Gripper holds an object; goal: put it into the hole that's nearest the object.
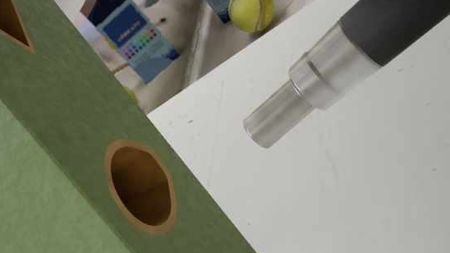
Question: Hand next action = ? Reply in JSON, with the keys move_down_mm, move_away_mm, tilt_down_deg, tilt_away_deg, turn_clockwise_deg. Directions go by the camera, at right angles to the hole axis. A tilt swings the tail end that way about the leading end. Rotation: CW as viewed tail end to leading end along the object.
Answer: {"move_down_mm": -1.7, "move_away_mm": -1.3, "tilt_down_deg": 12, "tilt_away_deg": -7, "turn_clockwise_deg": 0}
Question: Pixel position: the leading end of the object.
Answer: (255, 135)
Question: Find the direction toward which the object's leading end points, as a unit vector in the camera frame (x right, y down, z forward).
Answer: [-0.65, 0.61, 0.46]
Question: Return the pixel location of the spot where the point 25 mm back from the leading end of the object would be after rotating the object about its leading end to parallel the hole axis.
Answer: (392, 61)
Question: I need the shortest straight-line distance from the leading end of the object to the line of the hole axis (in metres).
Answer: 0.0022 m
